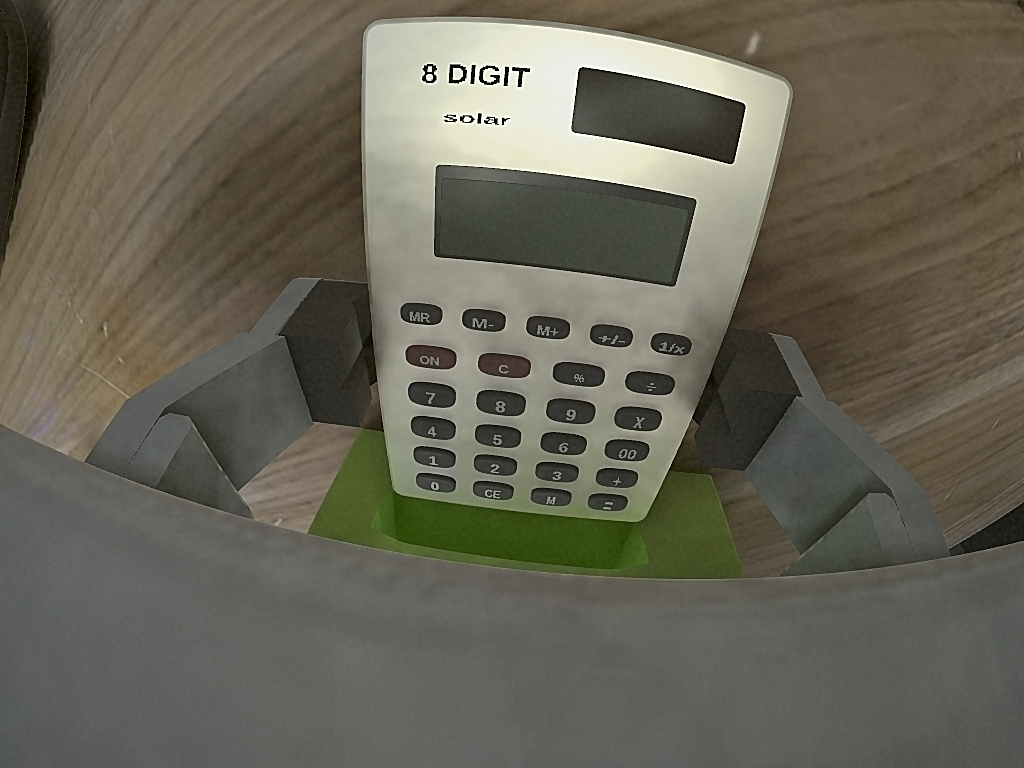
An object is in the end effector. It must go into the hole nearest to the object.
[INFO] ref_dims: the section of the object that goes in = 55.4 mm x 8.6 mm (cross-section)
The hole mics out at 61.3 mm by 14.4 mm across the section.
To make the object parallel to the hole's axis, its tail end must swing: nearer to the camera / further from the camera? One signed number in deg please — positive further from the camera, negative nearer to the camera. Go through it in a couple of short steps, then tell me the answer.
If it were straight, the object would be seen about 43° from end-on
It's seen about 38° from end-on
Its tail end leans 43 - 38 = 5° nearer to the camera, so its leading end points further from the camera
Answer: 5

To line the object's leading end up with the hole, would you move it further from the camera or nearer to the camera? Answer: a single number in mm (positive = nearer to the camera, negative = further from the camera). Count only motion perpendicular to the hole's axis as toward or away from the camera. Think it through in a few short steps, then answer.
Leading end at x=517, y=503, hole at x=512, y=533
Gap along the axis ≈ 5.3 mm
Pushed straight in, it lands at x=514, y=518
Its miss has a component of 15.1 px further from the camera
Scale that way ≈ 3.43 px/mm
Offset = 15.1 / 3.43 = 4.4 mm
Answer: 4.4
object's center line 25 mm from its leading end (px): x=533, y=417
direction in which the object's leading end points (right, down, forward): [-0.11, 0.79, 0.60]
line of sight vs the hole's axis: 39°
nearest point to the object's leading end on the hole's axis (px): x=515, y=518
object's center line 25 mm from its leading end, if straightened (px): x=534, y=410
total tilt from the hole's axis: 5°
